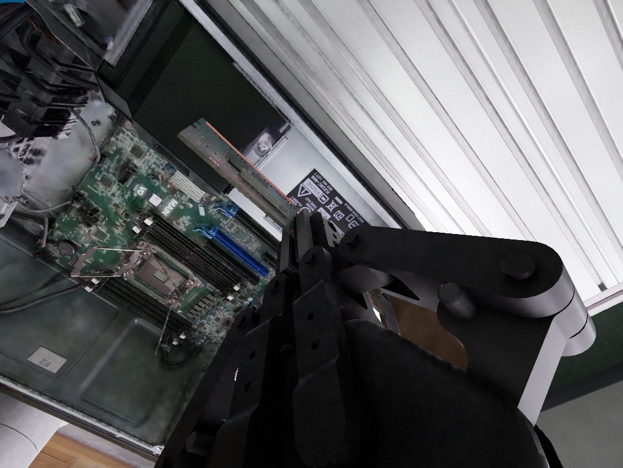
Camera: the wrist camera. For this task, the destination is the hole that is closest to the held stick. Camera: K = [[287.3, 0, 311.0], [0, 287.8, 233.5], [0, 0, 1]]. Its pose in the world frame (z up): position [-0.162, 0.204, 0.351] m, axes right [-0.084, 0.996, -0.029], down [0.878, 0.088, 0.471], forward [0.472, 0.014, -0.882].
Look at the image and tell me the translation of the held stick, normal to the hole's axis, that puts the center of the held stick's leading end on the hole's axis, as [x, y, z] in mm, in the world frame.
[-1.2, 1.0, 11.1]
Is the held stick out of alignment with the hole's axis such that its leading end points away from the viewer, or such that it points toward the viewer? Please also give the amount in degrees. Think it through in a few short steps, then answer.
Leading end at (379, 297)
50 mm back along its center line: (324, 247)
If it were straight, that would be at (322, 244)
The difference has a component of 3.7 px toward the viewer
At about 0.71 px/mm, that's 3.7 / 0.71 = 5.2 mm
Its rear end leans asin(5.2 / 50) = 6° that way, so its leading end points away from the viewer
So: Away, 6 degrees
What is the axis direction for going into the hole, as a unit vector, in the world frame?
[0.66, 0.75, 0.00]
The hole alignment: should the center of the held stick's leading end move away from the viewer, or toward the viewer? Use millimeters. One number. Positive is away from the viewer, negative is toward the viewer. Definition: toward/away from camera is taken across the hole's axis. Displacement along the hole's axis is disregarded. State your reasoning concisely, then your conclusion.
Leading end at (379, 297), hole at (388, 312)
Gap along the axis ≈ 3.1 mm
Pushed straight in, it lands at (382, 300)
Its miss has a component of 12.4 px away from the viewer
Scale that way ≈ 1.13 px/mm
Offset = 12.4 / 1.13 = 11.0 mm
So: -11.0
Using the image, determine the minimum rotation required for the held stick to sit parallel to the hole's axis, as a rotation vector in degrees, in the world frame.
[4, -4, 2]
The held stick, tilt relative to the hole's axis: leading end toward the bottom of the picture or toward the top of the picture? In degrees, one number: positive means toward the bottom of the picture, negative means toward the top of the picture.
0
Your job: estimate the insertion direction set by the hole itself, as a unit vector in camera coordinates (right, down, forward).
[0.70, 0.64, 0.32]
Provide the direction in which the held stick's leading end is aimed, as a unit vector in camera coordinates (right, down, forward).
[0.67, 0.61, 0.42]
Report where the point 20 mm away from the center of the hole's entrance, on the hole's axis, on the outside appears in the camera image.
(366, 291)
